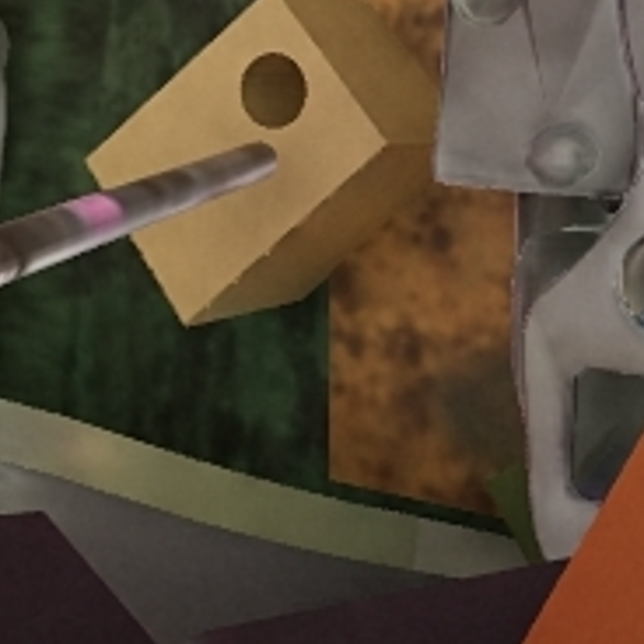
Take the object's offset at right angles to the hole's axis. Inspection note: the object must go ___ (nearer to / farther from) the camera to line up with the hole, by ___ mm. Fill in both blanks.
Farther from, 4.4 mm

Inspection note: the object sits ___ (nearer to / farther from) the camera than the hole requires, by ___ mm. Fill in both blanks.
Nearer to, 4.4 mm

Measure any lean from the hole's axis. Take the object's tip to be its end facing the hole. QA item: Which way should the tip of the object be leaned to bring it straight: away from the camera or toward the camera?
The tip should be leaned 8° toward the camera.

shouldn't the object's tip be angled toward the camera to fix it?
yes

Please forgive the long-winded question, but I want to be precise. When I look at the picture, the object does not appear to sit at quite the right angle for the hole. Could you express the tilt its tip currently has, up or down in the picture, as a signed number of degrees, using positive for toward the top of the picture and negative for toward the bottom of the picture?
+5°

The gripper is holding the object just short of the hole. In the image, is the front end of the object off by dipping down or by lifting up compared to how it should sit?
up

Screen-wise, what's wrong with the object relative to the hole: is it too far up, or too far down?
It's too far down on the screen.

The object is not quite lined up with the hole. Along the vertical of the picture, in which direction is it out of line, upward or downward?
Downward
